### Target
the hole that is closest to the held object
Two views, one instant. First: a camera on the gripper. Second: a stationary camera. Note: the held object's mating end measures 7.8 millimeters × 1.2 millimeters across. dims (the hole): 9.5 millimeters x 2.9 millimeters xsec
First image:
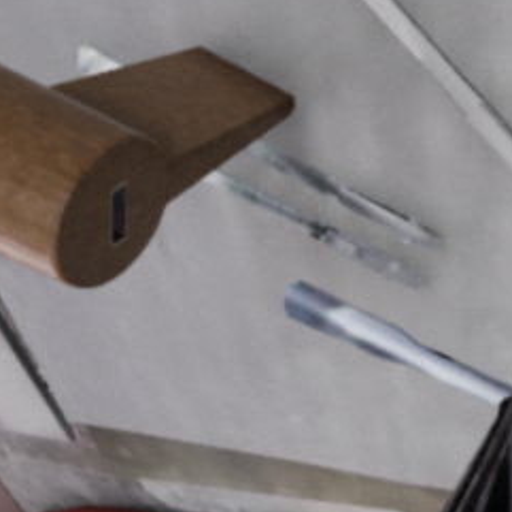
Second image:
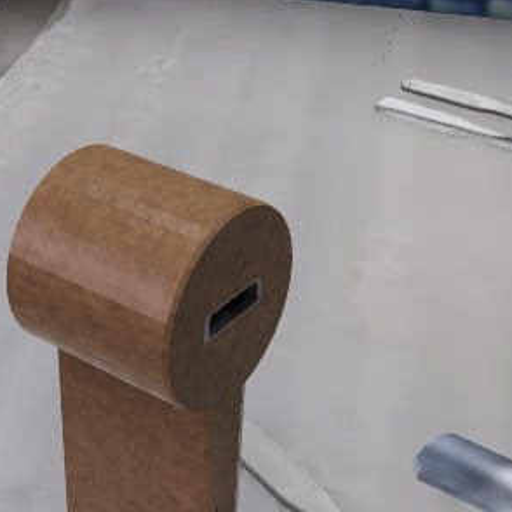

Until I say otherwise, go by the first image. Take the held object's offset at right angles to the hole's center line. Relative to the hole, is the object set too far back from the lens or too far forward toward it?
Too far back from the lens, 5.4 mm.
